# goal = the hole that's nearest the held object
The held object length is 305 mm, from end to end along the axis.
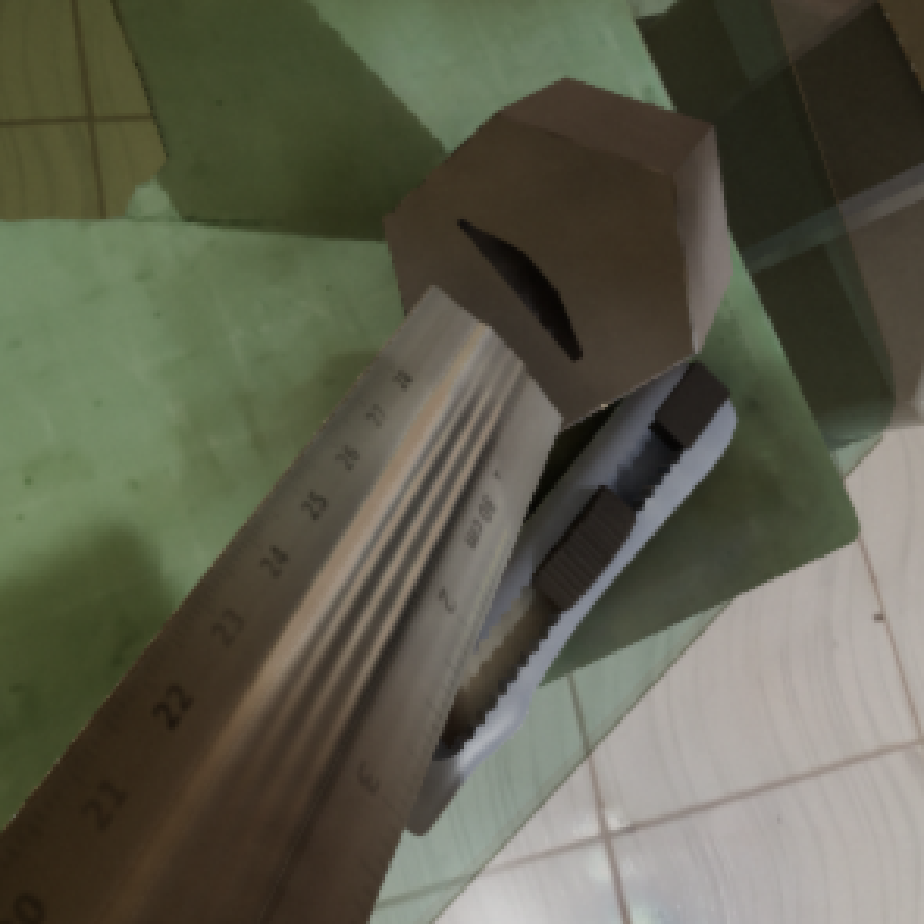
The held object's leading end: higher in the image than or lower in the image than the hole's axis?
Lower
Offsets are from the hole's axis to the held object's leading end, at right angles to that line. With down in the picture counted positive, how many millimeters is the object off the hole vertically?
1.5 mm
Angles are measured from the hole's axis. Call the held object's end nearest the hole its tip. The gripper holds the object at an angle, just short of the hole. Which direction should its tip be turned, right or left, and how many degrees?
Right, 5 degrees
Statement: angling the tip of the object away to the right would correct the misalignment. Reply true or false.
true
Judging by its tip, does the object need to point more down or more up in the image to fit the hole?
down
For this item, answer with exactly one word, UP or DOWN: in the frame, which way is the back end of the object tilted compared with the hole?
DOWN
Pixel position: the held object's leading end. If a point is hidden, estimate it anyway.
[501, 349]
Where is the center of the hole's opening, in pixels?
[527, 282]
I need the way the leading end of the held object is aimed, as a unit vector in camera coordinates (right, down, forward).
[0.44, -0.46, 0.77]
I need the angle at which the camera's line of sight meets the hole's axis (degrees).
26
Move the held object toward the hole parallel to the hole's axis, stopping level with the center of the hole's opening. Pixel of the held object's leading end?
[550, 294]
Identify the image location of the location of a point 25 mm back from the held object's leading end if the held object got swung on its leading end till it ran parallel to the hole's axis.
[442, 416]
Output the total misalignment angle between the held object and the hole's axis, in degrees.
7
